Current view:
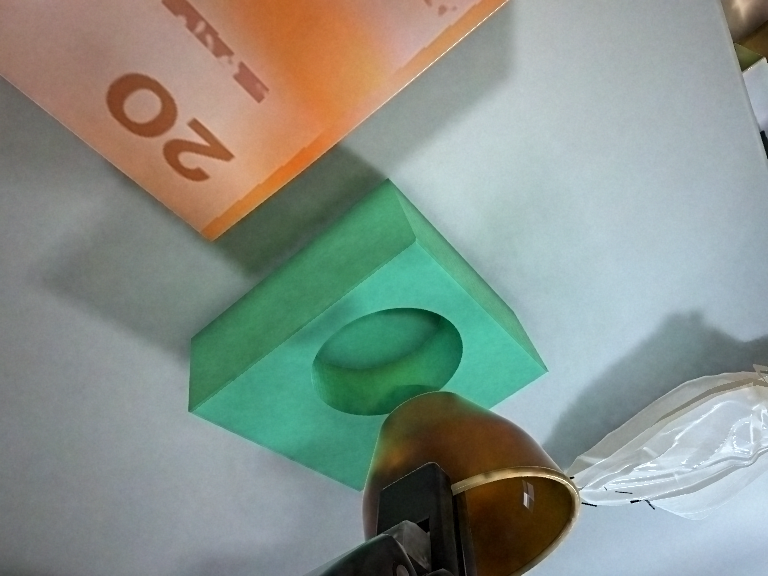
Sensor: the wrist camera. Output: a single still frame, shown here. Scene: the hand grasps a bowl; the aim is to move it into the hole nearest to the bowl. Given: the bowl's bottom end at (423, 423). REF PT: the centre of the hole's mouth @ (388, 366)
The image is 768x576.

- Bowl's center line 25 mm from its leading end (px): (448, 477)
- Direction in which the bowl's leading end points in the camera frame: [-0.29, -0.58, 0.76]
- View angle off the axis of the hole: 50°
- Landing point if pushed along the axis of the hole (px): (402, 359)
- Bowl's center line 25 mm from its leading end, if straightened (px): (443, 480)
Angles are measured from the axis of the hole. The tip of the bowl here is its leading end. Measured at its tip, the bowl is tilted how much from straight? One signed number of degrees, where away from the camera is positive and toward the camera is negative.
+2°
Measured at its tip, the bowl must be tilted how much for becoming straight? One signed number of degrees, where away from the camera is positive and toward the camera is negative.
-2°
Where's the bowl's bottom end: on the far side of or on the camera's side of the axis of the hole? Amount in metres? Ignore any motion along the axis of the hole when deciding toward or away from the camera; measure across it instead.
0.0010 m to the camera's side
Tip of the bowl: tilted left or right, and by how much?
Left by 5°
